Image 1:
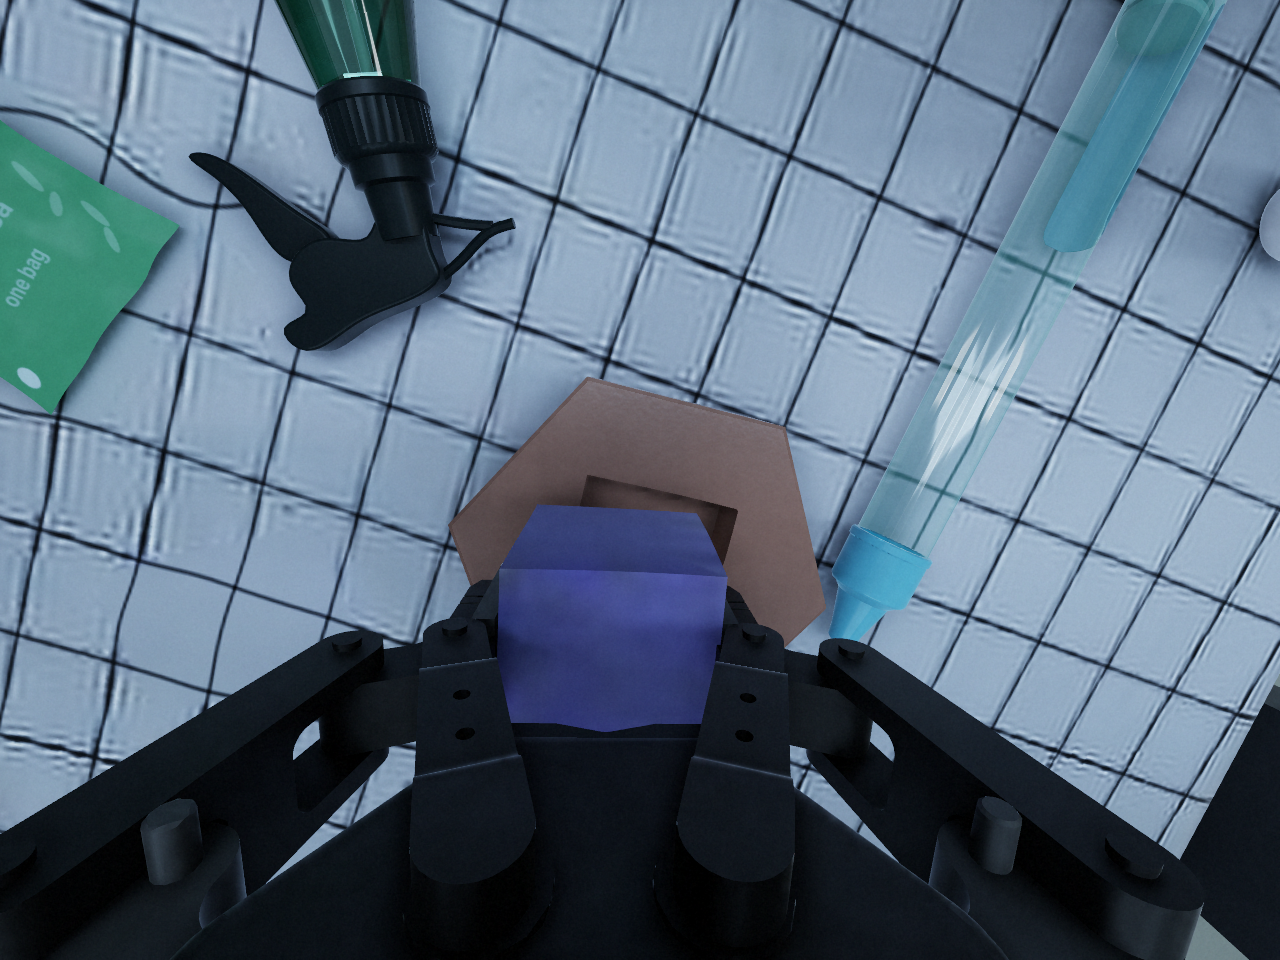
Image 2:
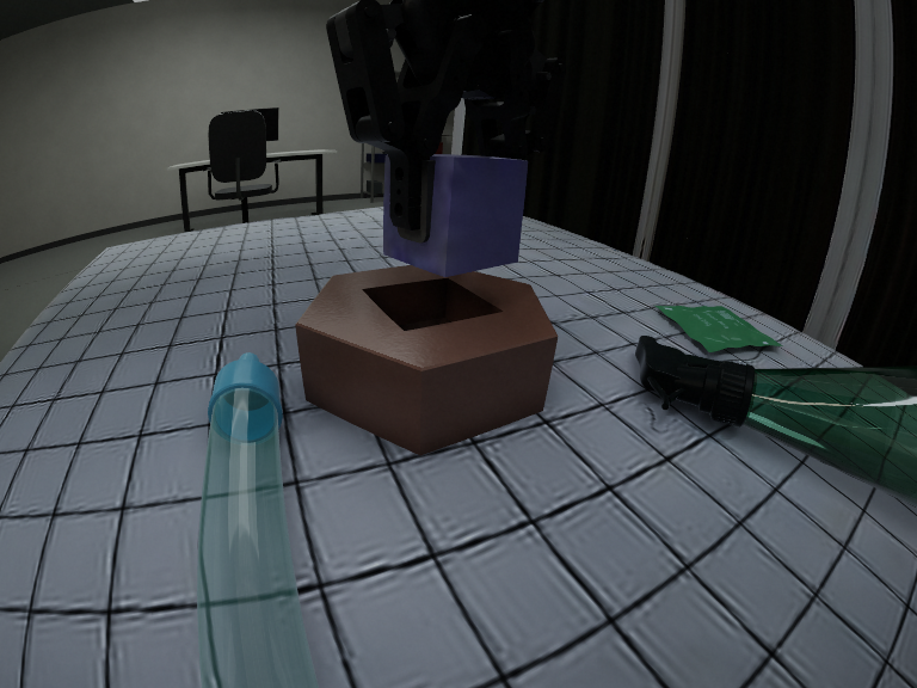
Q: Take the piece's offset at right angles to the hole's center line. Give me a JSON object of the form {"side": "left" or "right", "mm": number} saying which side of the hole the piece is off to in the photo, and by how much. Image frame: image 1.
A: {"side": "left", "mm": 11.0}

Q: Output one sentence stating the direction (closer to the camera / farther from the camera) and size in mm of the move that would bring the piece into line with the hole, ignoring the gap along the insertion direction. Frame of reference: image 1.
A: Move it 3.2 mm farther from the camera.

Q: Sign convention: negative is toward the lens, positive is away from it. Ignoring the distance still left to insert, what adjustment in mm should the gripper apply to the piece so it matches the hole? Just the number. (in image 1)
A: 3.2

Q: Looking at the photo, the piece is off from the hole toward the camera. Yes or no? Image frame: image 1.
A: Yes

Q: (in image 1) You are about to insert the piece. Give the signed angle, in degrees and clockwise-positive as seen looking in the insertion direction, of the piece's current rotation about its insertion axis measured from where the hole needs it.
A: -10°

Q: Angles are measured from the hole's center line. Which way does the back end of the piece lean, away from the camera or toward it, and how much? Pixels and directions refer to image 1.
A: Away from the camera, 2 degrees.
